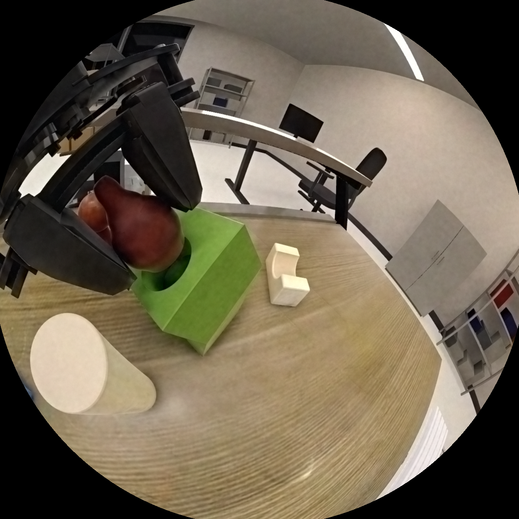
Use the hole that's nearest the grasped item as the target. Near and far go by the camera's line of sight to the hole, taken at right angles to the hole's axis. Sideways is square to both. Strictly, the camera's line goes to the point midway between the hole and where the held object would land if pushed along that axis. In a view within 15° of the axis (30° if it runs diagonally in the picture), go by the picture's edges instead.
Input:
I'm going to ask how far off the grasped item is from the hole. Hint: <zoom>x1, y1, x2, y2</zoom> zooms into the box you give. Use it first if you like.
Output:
<zoom>60, 110, 260, 310</zoom>
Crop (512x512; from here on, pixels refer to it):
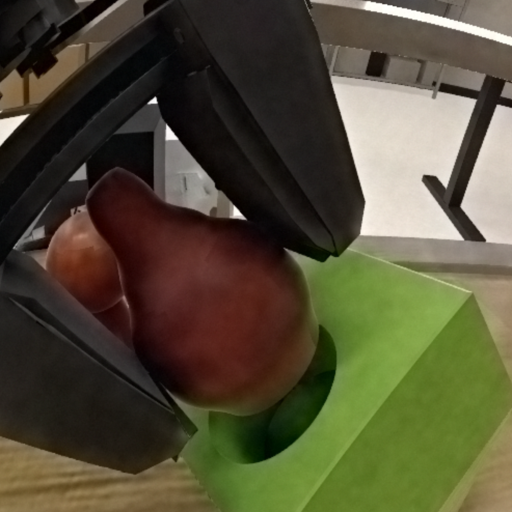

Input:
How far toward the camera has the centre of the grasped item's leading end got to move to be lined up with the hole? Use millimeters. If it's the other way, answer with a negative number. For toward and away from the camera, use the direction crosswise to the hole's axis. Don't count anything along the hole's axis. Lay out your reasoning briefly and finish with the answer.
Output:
Leading end at [264, 356], hole at [267, 386]
Gap along the axis ≈ 5.4 mm
Pushed straight in, it lands at [280, 371]
Its miss has a component of 1.1 px toward the camera
Scale that way ≈ 3.07 px/mm
Offset = 1.1 / 3.07 = 0.4 mm
=> -0.4

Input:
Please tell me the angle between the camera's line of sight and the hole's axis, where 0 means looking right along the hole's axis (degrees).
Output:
52

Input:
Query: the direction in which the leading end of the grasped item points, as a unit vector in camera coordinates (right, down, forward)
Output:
[0.24, 0.51, 0.83]

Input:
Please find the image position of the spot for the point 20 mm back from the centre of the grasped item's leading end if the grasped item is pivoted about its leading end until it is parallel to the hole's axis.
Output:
[198, 290]
